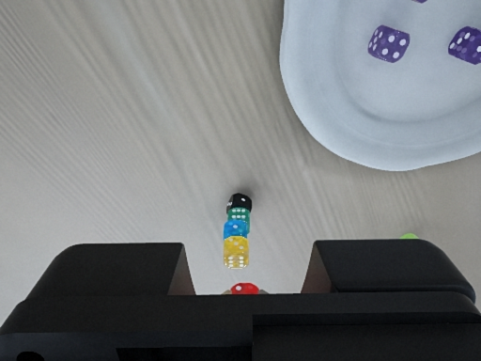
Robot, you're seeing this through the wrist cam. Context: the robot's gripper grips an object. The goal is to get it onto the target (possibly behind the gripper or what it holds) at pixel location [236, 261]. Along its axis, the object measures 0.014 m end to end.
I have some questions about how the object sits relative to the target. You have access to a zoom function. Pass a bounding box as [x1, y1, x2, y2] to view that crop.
[190, 220, 290, 320]
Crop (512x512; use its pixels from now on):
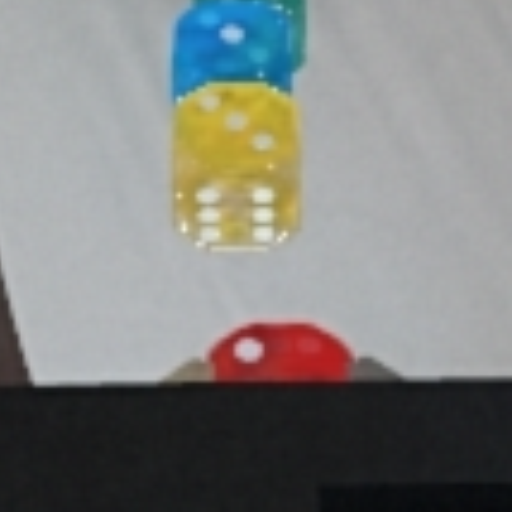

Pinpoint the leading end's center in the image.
[279, 366]

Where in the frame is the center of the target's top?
[236, 215]

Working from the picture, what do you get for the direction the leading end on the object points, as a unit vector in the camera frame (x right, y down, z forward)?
[-0.01, -0.50, 0.86]

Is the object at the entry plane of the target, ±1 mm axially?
No

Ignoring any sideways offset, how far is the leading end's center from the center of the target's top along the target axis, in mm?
19.2 mm

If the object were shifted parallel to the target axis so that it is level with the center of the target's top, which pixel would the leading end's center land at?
[277, 214]

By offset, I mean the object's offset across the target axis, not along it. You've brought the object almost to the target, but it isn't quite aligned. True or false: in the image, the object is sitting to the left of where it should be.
False

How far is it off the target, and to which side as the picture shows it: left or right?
4.4 mm to the right

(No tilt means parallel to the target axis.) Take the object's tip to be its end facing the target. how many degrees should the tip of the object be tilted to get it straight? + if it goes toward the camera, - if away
+4°

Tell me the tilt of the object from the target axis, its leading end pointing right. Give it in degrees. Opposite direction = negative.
0

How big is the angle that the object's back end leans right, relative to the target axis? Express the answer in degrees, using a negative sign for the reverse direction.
0

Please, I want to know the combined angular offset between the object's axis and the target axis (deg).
4°
